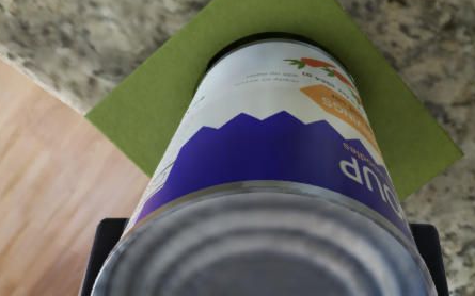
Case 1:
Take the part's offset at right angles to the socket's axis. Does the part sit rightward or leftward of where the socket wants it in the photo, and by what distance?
Rightward, 1.1 mm
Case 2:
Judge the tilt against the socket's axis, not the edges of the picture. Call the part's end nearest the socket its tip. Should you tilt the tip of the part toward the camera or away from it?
away
